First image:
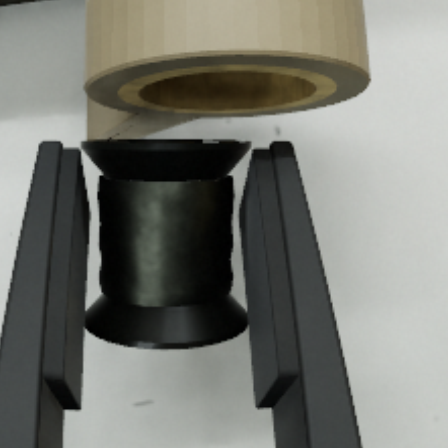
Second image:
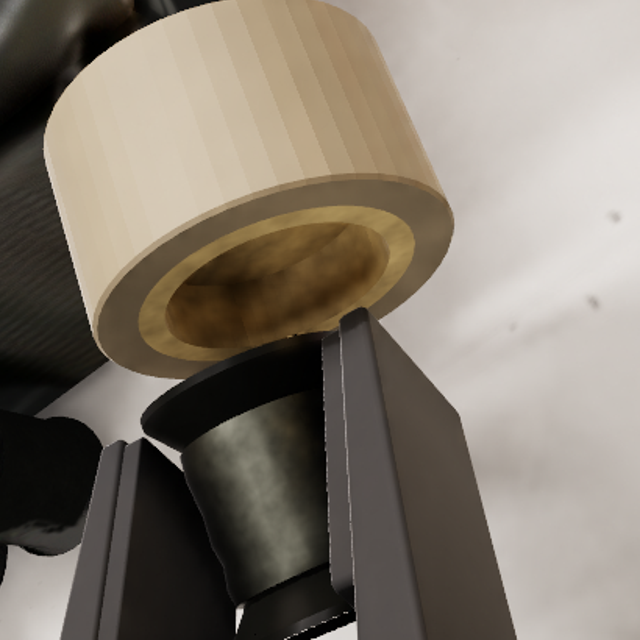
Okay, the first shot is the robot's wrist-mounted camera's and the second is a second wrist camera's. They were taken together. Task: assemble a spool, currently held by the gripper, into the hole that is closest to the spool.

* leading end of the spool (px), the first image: (165, 140)
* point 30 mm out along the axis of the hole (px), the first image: (231, 263)
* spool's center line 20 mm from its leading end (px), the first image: (165, 248)
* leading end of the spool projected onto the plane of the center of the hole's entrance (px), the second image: (230, 333)
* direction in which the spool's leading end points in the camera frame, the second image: [-0.37, -0.87, 0.31]

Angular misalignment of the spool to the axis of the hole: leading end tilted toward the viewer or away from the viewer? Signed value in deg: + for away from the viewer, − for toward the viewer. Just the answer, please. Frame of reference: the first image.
-9

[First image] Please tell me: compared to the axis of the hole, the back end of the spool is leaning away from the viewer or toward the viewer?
away
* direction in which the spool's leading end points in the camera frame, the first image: [0.00, -1.00, -0.03]
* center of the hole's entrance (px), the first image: (227, 93)
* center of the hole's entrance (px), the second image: (278, 289)
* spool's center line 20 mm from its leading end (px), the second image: (302, 519)

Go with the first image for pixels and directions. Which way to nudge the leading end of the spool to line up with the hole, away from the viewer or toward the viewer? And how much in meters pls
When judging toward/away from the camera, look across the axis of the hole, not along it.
0.0032 m toward

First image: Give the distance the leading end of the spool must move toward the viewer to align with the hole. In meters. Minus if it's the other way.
0.0032

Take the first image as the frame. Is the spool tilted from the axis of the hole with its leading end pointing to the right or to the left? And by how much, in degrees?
1 degree right
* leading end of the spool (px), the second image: (246, 382)

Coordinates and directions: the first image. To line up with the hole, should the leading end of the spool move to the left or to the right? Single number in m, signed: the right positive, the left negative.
0.0113

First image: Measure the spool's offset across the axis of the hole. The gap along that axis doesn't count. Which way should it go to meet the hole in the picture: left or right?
Right
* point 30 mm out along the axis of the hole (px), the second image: (352, 494)
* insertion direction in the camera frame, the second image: [-0.30, -0.84, 0.45]
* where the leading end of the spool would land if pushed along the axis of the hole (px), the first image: (165, 98)
